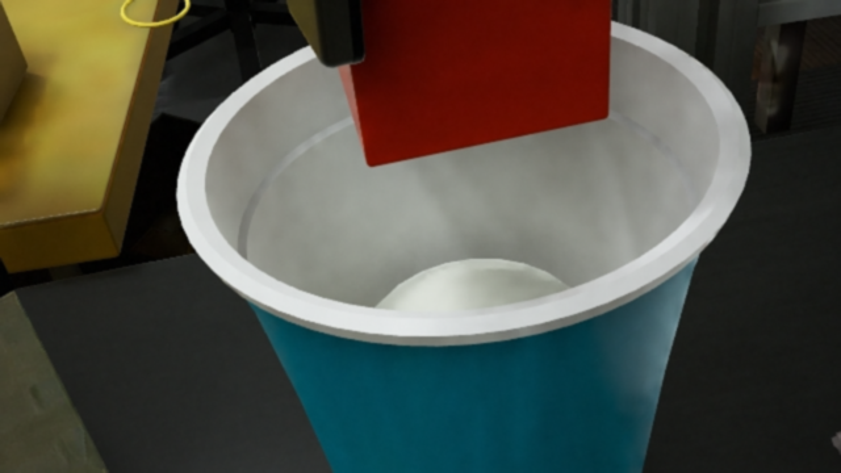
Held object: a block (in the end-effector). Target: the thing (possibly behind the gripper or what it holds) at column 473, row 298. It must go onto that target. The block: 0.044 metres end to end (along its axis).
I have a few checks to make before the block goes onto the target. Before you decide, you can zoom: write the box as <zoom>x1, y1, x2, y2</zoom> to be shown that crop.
<zoom>280, 0, 730, 450</zoom>
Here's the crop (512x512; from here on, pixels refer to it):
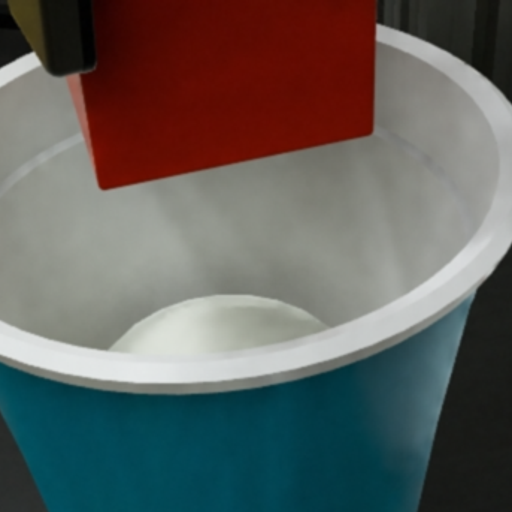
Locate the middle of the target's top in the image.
[219, 340]
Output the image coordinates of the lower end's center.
[205, 98]
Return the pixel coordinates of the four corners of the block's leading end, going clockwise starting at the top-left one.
[61, 65], [290, 20], [375, 137], [100, 194]
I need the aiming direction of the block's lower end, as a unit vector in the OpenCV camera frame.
[0.11, 0.78, 0.62]
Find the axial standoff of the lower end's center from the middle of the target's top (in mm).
41.3 mm
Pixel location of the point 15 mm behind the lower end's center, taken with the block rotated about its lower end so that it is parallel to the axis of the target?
[197, 16]
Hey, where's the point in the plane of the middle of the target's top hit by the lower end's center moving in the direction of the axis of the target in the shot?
[223, 284]
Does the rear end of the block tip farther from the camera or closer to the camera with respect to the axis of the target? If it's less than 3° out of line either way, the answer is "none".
none
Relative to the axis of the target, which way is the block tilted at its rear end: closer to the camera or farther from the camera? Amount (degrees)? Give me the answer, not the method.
0°
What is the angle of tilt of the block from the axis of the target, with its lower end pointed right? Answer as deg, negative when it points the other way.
0
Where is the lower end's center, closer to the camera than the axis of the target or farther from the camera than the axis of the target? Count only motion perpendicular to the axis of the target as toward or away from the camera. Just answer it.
farther
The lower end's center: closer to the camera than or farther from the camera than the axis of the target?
farther
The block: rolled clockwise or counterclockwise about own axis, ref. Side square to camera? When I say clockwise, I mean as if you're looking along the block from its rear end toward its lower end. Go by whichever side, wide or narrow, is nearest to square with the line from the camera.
counterclockwise
